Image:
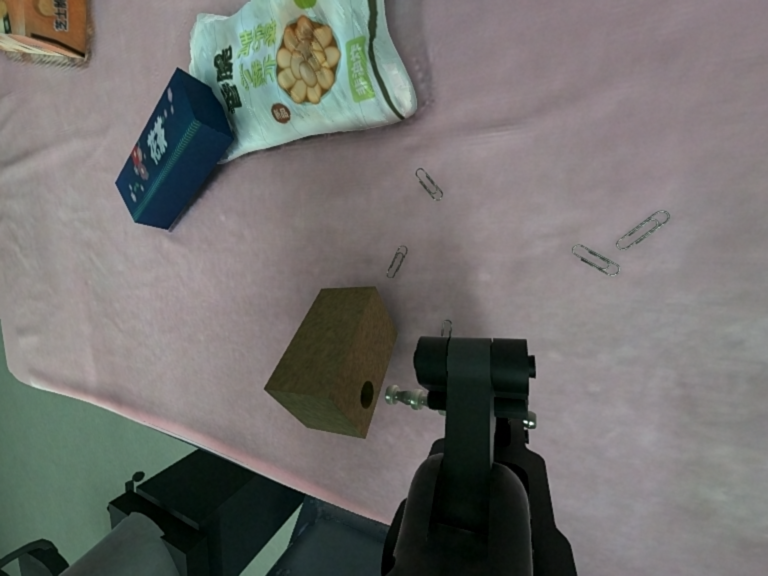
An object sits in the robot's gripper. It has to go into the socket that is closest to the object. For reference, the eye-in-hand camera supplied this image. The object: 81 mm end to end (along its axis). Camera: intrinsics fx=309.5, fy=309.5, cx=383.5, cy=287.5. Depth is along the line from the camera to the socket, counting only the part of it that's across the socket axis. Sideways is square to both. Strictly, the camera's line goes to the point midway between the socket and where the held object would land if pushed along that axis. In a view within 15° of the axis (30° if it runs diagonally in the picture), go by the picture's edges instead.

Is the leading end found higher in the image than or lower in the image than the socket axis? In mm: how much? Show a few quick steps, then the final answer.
Leading end at (389, 394), socket at (367, 394)
Gap along the axis ≈ 15.7 mm
Pushed straight in, it lands at (366, 391)
Its miss has a component of 3.0 px up in the image
Scale that way ≈ 1.67 px/mm
Offset = 3.0 / 1.67 = 1.8 mm
Answer: 1.8 mm higher
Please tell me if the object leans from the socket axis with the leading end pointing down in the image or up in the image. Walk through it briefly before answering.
Leading end at (389, 394)
50 mm back along its center line: (471, 409)
If it were straight, that would be at (473, 404)
The difference has a component of 5.2 px down in the image
At about 1.99 px/mm, that's 5.2 / 1.99 = 2.6 mm
Its tail end leans asin(2.6 / 50) = 3° that way, so its leading end points up in the image
Answer: Up
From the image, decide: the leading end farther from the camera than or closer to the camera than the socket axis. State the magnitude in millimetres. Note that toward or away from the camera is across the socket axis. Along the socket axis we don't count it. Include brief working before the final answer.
Leading end at (389, 394), socket at (367, 394)
Gap along the axis ≈ 15.7 mm
Pushed straight in, it lands at (366, 391)
Its miss has a component of 1.3 px closer to the camera
Scale that way ≈ 0.73 px/mm
Offset = 1.3 / 0.73 = 1.8 mm
Answer: 1.8 mm closer
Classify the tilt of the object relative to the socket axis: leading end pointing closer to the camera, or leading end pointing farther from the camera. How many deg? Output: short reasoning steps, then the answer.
If it were straight, the object would be seen about 67° from end-on
It's seen about 62° from end-on
Its tail end leans 67 - 62 = 5° closer to the camera, so its leading end points farther from the camera
Answer: 5 deg farther
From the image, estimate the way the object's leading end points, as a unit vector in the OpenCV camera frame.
[-0.86, 0.01, 0.50]
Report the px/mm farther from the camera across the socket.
0.7
